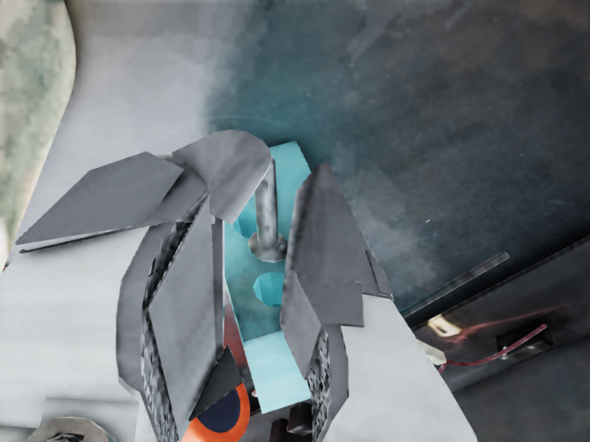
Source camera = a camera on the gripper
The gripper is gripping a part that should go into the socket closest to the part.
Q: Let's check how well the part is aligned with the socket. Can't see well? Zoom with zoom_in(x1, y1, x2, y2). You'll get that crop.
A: zoom_in(160, 130, 390, 360)
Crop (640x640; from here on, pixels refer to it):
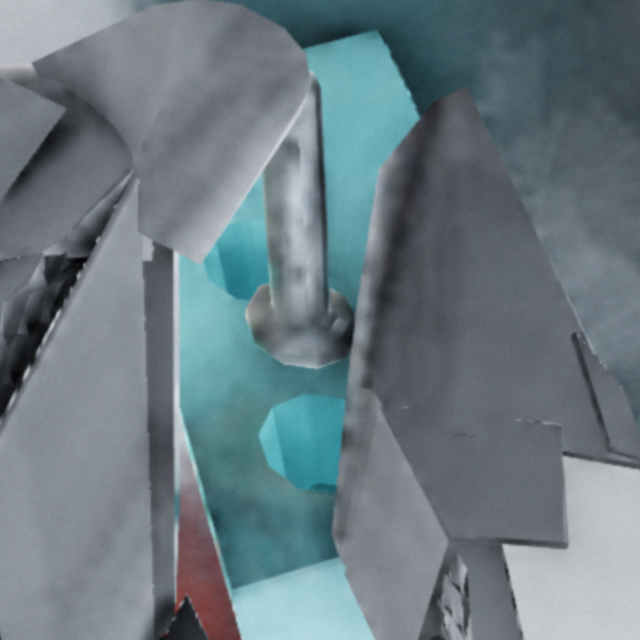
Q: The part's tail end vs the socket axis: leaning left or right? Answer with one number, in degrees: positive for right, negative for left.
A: 4
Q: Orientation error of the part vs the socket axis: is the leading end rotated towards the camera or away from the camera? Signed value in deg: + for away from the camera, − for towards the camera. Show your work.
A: If it were straight, the part would be seen about 38° from end-on
It's seen about 46° from end-on
Its tail end leans 46 - 38 = 8° away from the camera, so its leading end points towards the camera
Answer: -8
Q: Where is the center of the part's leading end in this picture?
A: x=302, y=331
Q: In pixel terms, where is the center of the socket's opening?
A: x=320, y=442
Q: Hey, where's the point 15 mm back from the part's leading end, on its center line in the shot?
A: x=291, y=157
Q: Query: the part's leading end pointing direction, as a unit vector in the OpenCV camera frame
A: [0.01, 0.75, 0.66]
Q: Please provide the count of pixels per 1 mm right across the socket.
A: 13.5
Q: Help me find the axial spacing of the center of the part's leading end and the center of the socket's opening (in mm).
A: 13.6 mm
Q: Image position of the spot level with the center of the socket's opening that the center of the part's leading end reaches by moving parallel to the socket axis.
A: x=321, y=443
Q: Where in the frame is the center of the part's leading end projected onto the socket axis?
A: x=301, y=331
